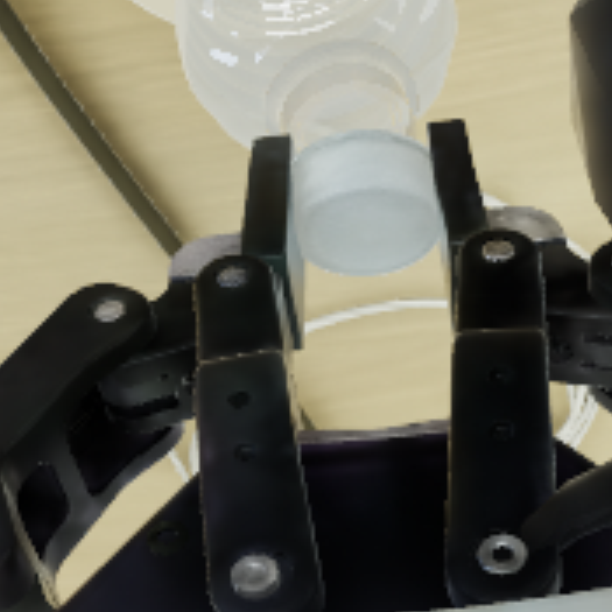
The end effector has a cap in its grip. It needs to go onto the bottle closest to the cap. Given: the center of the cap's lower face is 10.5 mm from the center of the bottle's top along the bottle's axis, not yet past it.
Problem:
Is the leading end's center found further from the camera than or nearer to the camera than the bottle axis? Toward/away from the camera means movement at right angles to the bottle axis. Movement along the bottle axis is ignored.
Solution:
further
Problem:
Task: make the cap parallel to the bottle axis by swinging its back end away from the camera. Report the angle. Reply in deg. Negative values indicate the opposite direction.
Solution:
-13
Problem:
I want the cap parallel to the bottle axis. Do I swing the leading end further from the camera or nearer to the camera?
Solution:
further
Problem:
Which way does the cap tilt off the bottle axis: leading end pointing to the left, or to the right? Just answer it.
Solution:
right
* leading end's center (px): [362, 182]
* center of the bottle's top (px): [352, 140]
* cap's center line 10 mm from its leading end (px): [366, 226]
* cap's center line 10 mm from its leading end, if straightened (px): [373, 215]
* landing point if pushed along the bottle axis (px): [353, 150]
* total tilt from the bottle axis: 16°
